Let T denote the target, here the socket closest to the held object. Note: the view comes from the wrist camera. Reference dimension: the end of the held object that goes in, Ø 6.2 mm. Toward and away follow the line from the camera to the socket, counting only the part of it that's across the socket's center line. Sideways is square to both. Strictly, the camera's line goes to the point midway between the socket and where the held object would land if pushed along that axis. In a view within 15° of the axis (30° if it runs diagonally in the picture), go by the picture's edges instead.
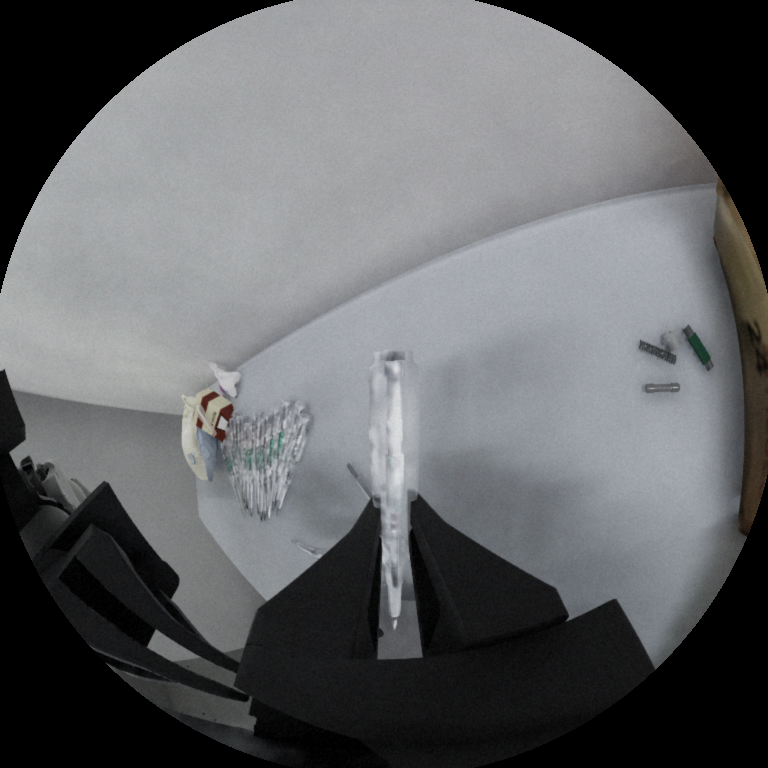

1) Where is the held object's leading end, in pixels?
(394, 627)

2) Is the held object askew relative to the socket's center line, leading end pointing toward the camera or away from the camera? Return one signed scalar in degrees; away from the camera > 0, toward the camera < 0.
10.2

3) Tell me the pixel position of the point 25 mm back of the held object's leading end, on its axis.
(394, 604)

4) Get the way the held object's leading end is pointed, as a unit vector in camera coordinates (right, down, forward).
[0.02, 0.99, 0.14]

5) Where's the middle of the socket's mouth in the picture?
(377, 632)

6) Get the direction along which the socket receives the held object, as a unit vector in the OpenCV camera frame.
[-0.32, 0.94, 0.13]

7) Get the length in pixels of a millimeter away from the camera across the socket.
1.3

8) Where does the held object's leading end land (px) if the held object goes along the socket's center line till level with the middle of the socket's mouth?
(388, 635)

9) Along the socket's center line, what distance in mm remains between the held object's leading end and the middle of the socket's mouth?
9.7 mm

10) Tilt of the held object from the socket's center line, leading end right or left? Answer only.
right
